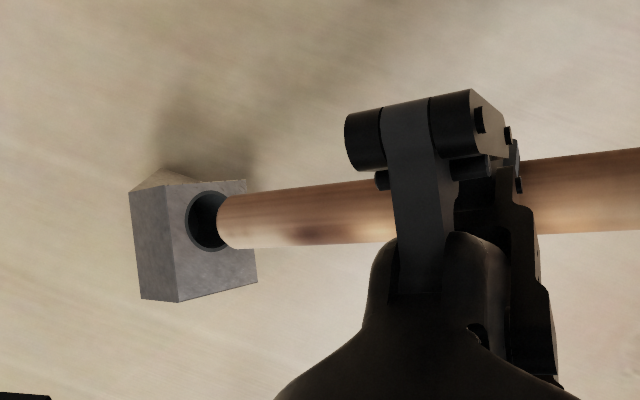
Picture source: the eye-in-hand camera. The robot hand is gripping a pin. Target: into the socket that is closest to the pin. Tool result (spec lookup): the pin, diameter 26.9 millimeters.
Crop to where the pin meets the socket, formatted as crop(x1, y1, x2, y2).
crop(170, 60, 420, 310)
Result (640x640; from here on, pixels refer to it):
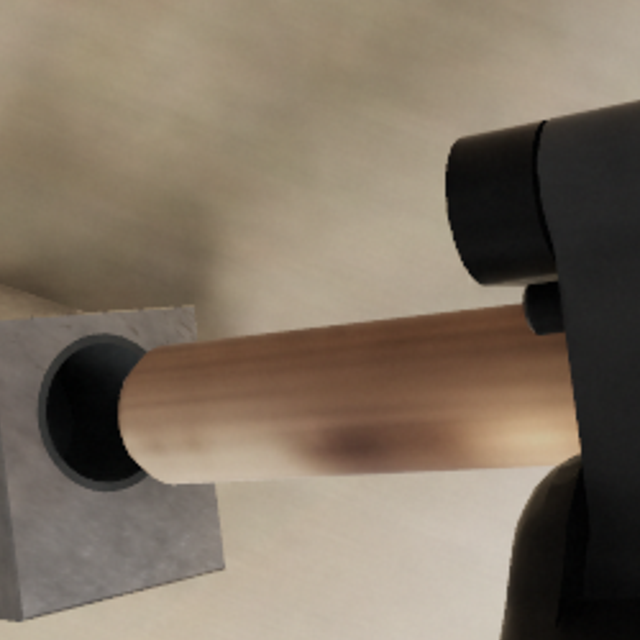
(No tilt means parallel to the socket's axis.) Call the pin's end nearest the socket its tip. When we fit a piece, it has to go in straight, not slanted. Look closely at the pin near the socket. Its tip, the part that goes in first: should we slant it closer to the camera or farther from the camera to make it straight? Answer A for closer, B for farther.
B
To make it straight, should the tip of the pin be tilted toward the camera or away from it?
The tip should be tilted 14° away from the camera.
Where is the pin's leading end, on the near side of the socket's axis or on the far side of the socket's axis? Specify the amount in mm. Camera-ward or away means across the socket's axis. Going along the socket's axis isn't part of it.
near side, 0.4 mm
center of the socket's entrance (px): [108, 412]
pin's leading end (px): [156, 415]
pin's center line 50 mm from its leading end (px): [375, 397]
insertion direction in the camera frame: [-0.71, 0.08, 0.70]
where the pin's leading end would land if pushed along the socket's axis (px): [107, 420]
